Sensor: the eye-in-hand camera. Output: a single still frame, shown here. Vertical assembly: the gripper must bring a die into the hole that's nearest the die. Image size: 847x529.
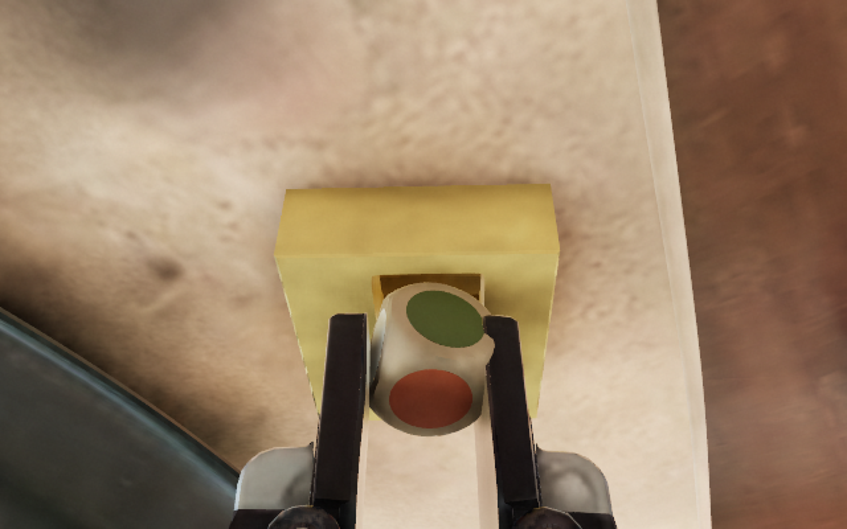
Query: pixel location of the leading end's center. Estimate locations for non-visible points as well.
(428, 321)
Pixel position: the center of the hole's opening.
(429, 309)
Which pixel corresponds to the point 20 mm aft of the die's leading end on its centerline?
(430, 394)
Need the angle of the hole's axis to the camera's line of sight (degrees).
52 degrees
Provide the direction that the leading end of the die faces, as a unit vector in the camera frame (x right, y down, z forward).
[-0.01, -0.59, 0.81]
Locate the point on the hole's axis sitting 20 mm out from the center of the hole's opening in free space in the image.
(428, 394)
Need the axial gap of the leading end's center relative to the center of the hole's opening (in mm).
3 mm
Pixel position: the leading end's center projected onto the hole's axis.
(429, 321)
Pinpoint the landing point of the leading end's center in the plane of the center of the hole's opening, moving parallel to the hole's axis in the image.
(428, 309)
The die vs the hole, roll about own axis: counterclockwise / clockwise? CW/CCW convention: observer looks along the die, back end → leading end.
Clockwise
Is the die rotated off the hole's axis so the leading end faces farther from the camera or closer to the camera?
Farther
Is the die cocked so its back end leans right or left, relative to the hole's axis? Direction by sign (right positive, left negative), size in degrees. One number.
1
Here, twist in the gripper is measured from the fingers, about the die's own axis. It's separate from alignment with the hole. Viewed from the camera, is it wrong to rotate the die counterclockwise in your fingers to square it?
No
